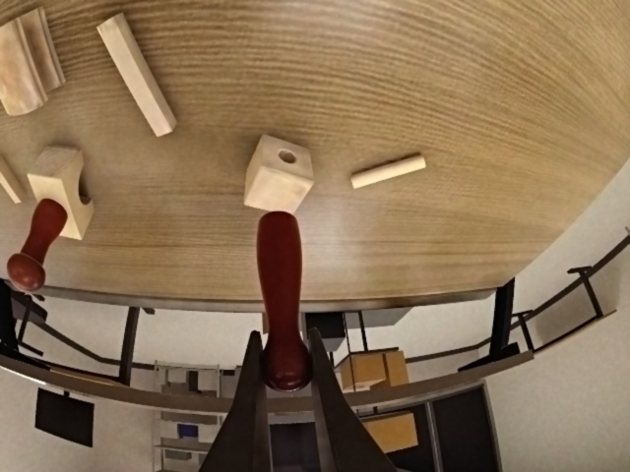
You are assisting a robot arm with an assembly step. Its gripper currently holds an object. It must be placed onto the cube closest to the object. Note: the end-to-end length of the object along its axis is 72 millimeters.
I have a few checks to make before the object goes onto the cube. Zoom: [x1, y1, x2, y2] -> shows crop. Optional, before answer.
[40, 20, 410, 390]
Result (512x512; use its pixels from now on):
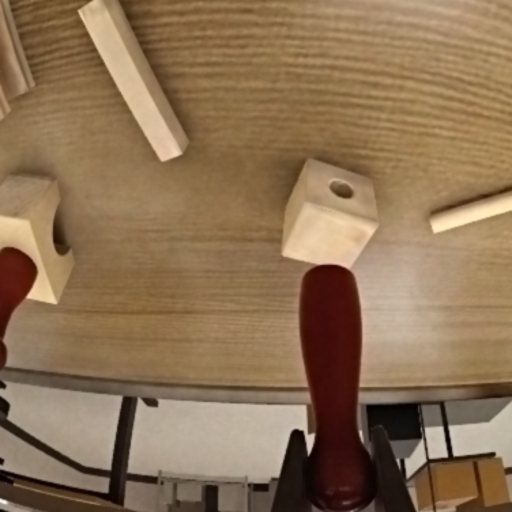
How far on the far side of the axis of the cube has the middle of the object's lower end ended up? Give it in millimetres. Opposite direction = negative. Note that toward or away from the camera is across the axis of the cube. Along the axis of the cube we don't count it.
-7.6
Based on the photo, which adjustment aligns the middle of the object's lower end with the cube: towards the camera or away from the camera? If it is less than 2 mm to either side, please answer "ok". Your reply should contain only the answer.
Away
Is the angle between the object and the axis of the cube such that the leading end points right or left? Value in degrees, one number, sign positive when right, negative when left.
-1
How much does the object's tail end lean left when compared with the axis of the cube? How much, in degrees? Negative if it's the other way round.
-1
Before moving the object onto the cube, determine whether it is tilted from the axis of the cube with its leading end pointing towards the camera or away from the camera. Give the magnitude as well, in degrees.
Away, 1°
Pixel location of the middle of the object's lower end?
(328, 281)
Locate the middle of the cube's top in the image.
(328, 241)
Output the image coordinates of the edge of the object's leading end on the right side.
(356, 280)
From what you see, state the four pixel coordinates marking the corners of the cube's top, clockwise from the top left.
(304, 203), (380, 225), (348, 273), (280, 256)
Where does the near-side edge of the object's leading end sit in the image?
(328, 262)
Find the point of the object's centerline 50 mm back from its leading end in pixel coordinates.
(335, 431)
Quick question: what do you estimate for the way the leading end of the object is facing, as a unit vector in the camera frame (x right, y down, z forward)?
[-0.10, -0.79, 0.60]
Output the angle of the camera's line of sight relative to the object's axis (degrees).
50°
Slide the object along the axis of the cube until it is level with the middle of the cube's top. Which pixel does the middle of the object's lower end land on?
(328, 226)
